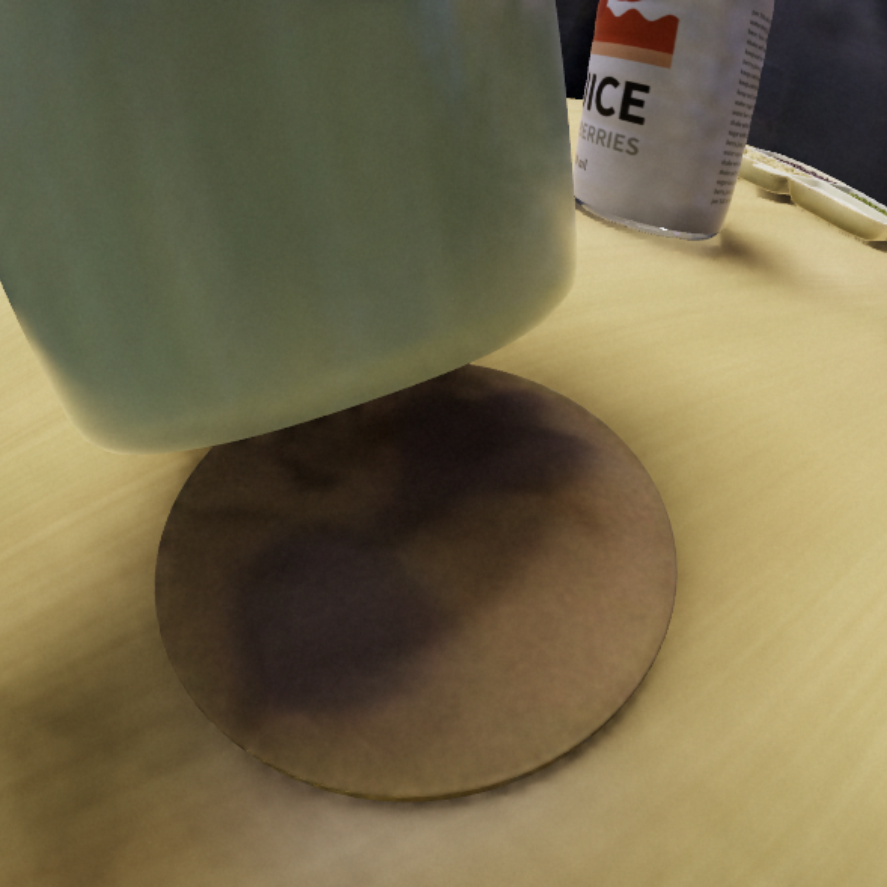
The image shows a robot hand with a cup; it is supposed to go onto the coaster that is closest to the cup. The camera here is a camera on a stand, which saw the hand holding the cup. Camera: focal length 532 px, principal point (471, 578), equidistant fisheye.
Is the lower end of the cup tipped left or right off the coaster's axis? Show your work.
Lower end at (315, 313)
30 mm back along its center line: (266, 132)
If it were straight, that would be at (289, 128)
The difference has a component of 27.7 px left
At about 7.48 px/mm, that's 27.7 / 7.48 = 3.7 mm
Its rear end leans asin(3.7 / 30) = 7° that way, so its lower end points right
Answer: Right

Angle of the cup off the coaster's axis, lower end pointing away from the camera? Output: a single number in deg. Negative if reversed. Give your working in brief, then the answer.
If it were straight, the cup would be seen about 63° from end-on
It's seen about 76° from end-on
Its rear end leans 76 - 63 = 13° away from the camera, so its lower end points towards the camera
Answer: -13

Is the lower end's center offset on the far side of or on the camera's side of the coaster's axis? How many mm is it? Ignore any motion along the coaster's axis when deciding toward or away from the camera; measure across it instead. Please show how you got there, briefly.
Lower end at (315, 313), coaster at (409, 513)
Gap along the axis ≈ 26.5 mm
Pushed straight on, it lands at (337, 436)
Its miss has a component of 87.5 px away from the camera
Scale that way ≈ 4.04 px/mm
Offset = 87.5 / 4.04 = 21.7 mm
Answer: 21.7 mm to the far side
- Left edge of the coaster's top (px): (152, 562)
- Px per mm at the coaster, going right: 6.2
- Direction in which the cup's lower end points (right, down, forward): [0.13, 0.68, 0.72]
